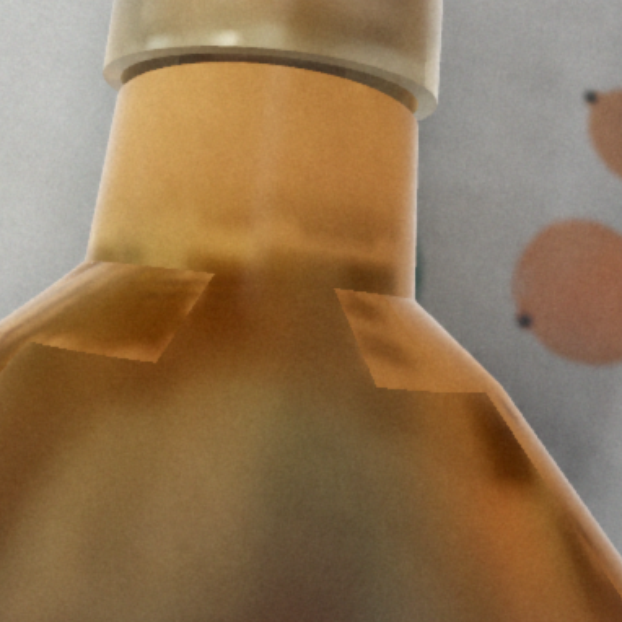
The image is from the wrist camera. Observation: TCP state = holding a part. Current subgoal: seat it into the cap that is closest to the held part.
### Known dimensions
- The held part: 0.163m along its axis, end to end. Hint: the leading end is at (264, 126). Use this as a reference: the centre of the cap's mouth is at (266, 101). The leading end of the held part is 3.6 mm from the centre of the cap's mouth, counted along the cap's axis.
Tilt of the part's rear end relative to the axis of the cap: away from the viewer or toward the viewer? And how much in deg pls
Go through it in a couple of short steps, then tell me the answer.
If it were straight, the part would be seen about 80° from end-on
It's seen about 72° from end-on
Its rear end leans 80 - 72 = 8° toward the viewer, so its leading end points away from the viewer
=> 8° toward
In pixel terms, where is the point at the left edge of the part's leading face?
(121, 111)
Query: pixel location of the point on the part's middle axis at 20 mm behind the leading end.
(245, 299)
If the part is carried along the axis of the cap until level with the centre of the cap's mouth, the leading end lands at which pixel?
(267, 97)
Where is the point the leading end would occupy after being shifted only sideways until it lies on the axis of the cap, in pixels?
(264, 129)
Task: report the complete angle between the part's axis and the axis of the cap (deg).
8
